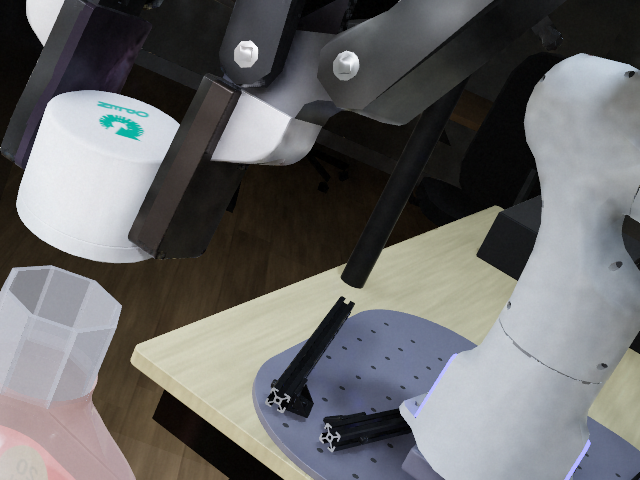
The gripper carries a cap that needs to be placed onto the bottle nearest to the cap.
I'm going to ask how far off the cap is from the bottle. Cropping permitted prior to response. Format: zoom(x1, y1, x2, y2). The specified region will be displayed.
zoom(0, 30, 380, 410)
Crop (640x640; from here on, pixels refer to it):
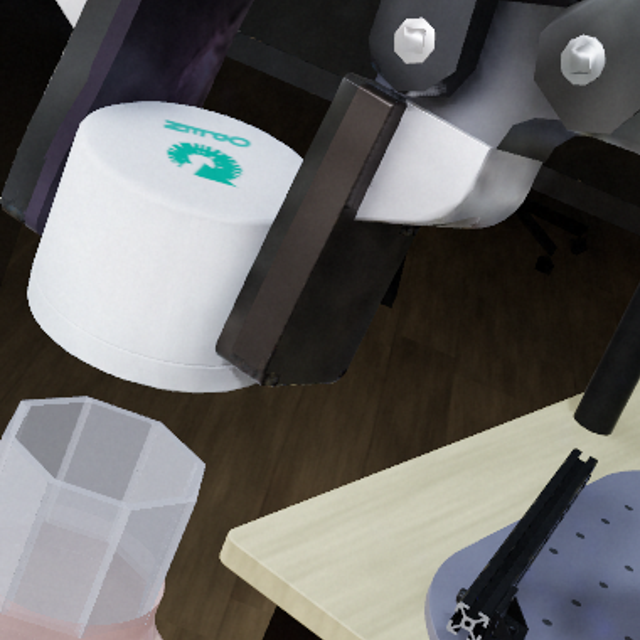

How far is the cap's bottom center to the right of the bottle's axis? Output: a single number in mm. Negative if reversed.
0

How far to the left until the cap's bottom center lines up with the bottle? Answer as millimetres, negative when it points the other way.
0

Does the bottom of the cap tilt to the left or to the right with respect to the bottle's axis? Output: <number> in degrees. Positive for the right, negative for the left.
+5

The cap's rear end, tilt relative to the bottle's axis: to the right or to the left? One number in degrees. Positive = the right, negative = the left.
-5

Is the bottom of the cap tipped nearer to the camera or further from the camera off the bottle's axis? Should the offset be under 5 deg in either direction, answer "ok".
Further

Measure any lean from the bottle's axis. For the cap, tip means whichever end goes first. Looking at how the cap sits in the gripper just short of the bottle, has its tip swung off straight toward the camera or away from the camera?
Its tip has swung 7° away from the camera.

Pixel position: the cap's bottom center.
(160,318)

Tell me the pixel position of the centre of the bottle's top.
(107,450)

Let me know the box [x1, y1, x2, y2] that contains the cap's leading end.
[27, 249, 286, 393]

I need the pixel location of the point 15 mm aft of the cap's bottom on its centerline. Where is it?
(188,216)

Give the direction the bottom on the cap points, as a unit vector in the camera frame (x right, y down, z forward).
[-0.34, 0.82, 0.46]

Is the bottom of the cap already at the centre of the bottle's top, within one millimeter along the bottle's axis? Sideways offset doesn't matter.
No

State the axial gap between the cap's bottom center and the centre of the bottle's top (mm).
20

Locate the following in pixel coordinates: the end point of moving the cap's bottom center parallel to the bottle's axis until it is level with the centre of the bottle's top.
(109,451)
